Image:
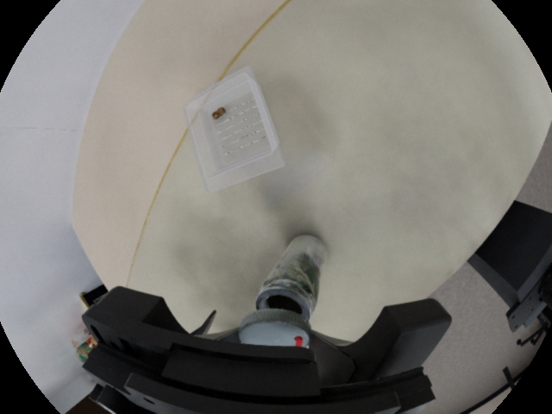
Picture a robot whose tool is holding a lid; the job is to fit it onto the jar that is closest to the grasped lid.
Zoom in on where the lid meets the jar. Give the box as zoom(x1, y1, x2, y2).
zoom(220, 250, 340, 370)
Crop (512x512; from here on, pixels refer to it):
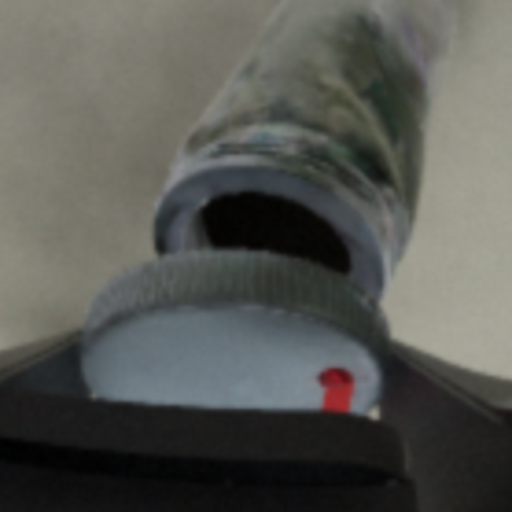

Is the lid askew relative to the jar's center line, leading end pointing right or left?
left

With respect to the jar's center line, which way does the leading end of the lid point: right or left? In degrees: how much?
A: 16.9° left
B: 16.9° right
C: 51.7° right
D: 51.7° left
A

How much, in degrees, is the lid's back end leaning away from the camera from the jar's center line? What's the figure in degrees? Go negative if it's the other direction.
5.8

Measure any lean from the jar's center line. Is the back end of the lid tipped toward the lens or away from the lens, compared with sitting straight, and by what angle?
Away from the lens, 5.8°

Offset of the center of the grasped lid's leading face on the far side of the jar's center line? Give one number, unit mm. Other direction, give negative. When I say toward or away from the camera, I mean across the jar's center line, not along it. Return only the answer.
5.7

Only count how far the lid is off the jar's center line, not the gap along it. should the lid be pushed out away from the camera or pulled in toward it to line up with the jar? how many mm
pulled in toward the camera, 5.7 mm
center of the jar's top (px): (265, 262)
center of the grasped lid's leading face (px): (236, 336)
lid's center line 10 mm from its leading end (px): (233, 384)
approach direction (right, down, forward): [0.31, -0.21, 0.93]
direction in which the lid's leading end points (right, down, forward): [0.05, -0.39, 0.92]
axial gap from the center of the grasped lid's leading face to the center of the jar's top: 15.0 mm
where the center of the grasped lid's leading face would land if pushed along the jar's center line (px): (261, 283)
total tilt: 17.8°
